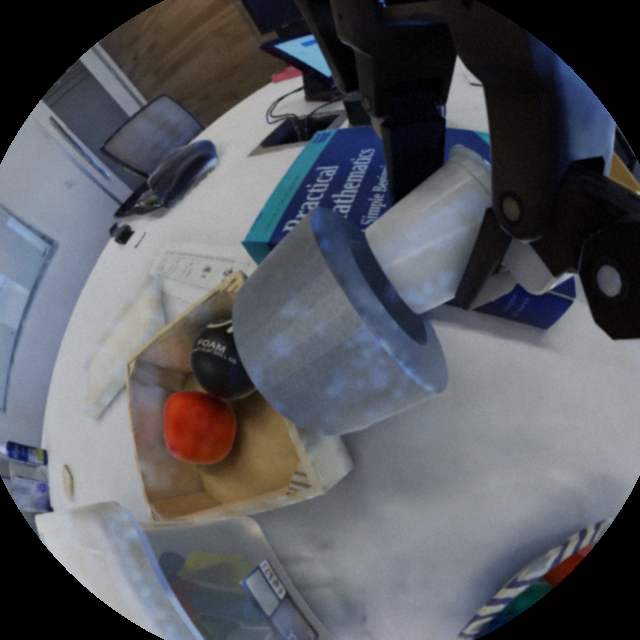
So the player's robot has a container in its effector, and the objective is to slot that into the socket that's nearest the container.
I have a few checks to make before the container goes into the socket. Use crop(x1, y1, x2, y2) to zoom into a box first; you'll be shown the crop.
crop(260, 180, 470, 390)
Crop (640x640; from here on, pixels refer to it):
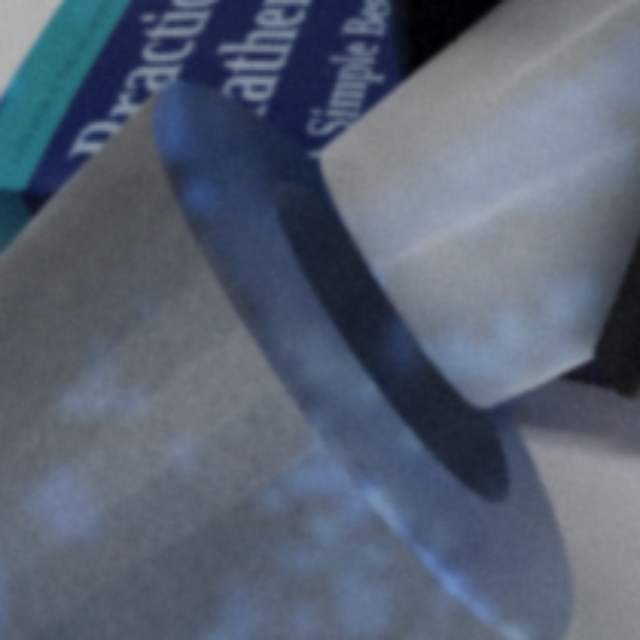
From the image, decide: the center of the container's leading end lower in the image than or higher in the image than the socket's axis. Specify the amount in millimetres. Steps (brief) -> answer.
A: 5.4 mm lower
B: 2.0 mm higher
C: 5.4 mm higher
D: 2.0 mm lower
Leading end at (406,277), socket at (404,334)
Gap along the axis ≈ 3.9 mm
Pushed straight in, it lands at (382,296)
Its miss has a component of 43.9 px up in the image
Scale that way ≈ 8.18 px/mm
Offset = 43.9 / 8.18 = 5.4 mm
Answer: C
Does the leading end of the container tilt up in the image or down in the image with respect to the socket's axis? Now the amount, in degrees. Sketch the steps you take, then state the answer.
Leading end at (406,277)
30 mm back along its center line: (609,147)
If it were straight, that would be at (599,132)
The difference has a component of 18.1 px down in the image
At about 8.65 px/mm, that's 18.1 / 8.65 = 2.1 mm
Its back end leans asin(2.1 / 30) = 4° that way, so its leading end points up in the image
Answer: Up, 4 degrees
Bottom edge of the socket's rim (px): (510,490)
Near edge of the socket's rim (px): (365,371)
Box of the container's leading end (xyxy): [314, 153, 485, 411]
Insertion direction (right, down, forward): [-0.69, 0.52, 0.50]
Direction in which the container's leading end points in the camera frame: [-0.73, 0.47, 0.50]
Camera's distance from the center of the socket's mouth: 9.2 cm
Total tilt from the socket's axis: 4 degrees
